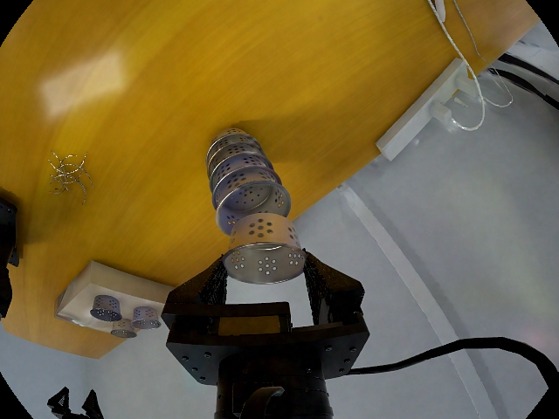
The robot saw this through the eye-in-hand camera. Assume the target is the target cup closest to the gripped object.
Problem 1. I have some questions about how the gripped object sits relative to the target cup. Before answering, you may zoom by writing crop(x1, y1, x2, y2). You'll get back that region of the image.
crop(200, 120, 340, 260)
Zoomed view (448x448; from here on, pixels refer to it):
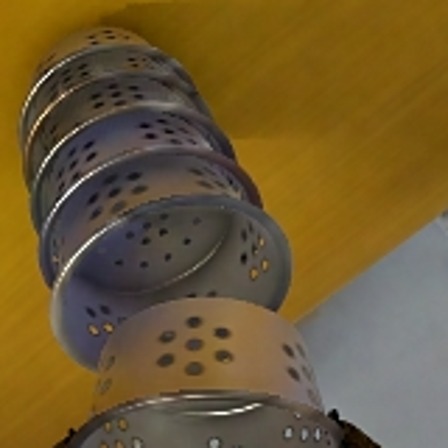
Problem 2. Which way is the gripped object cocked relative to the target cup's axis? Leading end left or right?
right
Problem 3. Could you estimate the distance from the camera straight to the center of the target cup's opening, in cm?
20.9 cm
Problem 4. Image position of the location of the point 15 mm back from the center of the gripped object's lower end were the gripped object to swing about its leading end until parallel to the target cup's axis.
[220, 400]
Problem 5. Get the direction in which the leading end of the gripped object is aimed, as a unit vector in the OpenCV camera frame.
[-0.07, -0.74, 0.67]
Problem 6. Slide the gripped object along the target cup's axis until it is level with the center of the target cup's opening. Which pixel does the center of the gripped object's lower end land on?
[188, 320]
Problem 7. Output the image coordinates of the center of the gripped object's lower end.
[204, 360]
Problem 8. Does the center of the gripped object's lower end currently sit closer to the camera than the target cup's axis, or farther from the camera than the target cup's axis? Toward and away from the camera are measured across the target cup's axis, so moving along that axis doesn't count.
farther
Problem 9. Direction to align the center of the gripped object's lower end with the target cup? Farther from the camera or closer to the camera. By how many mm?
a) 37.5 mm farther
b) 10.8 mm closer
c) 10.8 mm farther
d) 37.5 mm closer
b
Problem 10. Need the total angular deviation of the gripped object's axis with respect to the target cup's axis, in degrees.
16
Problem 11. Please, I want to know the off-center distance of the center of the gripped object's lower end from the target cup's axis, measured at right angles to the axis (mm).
10.8
